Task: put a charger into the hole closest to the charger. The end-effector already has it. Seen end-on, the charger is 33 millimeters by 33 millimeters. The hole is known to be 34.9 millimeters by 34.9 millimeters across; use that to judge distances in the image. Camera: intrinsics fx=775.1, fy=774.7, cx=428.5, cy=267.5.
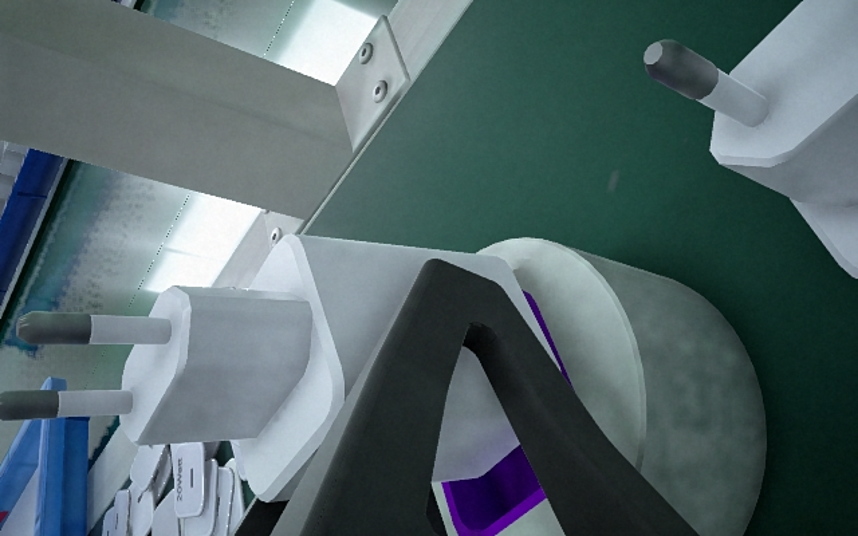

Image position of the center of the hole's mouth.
[493, 415]
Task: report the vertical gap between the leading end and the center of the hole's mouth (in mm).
5
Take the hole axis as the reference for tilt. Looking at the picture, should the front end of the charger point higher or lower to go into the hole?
lower
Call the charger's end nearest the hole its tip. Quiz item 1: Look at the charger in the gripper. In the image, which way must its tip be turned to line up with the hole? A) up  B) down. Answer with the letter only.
B
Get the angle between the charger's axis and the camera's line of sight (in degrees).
49
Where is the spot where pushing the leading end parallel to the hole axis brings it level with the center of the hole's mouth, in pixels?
[504, 370]
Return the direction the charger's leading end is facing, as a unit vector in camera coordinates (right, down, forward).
[0.80, 0.07, 0.60]
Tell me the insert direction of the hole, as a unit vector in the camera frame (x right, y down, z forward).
[0.79, 0.20, 0.58]
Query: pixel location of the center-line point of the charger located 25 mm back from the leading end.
[373, 367]
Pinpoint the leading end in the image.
[485, 367]
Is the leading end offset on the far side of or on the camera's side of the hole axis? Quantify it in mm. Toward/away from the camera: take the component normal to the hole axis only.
2 mm to the camera's side
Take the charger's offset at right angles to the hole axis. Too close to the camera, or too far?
Too close.
